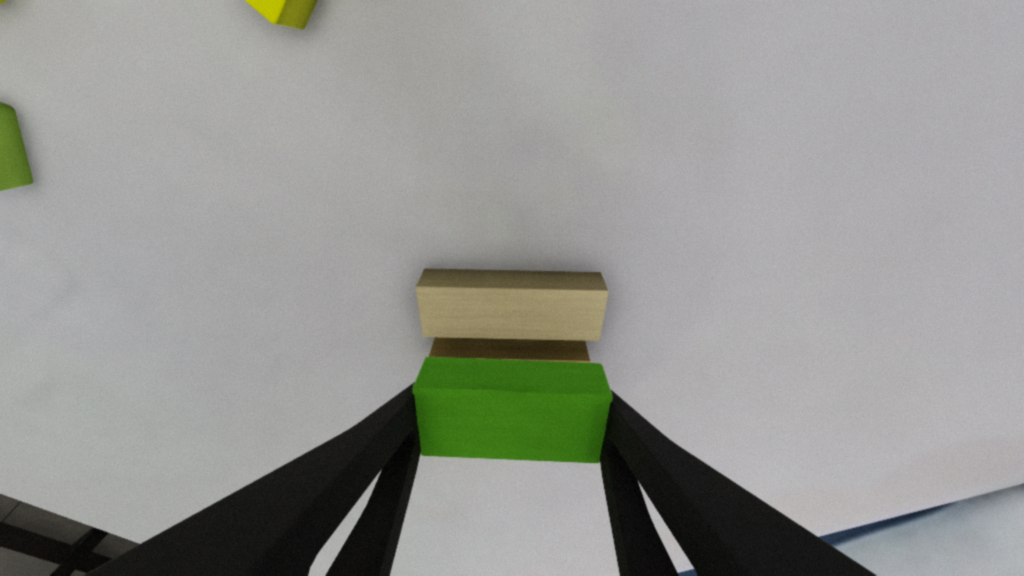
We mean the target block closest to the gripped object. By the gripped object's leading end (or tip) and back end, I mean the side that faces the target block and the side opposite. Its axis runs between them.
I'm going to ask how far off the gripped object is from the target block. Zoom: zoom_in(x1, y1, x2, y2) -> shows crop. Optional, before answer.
zoom_in(410, 150, 720, 460)
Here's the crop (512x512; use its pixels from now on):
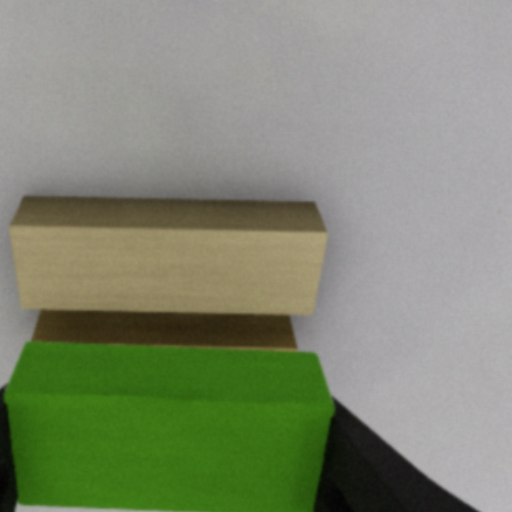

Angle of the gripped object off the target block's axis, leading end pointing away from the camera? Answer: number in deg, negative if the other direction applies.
+6

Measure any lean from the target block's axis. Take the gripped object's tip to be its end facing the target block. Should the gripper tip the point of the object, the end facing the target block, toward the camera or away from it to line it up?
Toward the camera

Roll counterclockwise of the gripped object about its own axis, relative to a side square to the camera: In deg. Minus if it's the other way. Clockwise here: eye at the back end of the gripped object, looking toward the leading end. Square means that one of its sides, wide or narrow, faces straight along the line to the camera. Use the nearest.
0

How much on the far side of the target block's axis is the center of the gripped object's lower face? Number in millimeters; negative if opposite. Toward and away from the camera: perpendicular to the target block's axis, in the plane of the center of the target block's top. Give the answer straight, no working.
+10.0

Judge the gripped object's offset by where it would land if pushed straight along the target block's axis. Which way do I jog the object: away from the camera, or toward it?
toward

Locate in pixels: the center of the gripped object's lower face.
(169, 401)

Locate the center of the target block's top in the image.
(167, 272)

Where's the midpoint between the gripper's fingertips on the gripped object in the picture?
(168, 412)

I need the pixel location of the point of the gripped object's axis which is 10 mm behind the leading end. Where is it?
(167, 438)

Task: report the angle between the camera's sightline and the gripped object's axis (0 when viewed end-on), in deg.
42

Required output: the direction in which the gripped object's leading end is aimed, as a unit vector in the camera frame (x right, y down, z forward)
[0.03, -0.43, 0.90]

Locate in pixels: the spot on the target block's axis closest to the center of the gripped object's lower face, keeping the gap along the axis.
(164, 365)

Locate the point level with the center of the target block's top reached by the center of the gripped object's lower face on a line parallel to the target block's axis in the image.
(170, 305)

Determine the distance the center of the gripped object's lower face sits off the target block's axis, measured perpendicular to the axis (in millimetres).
10.0
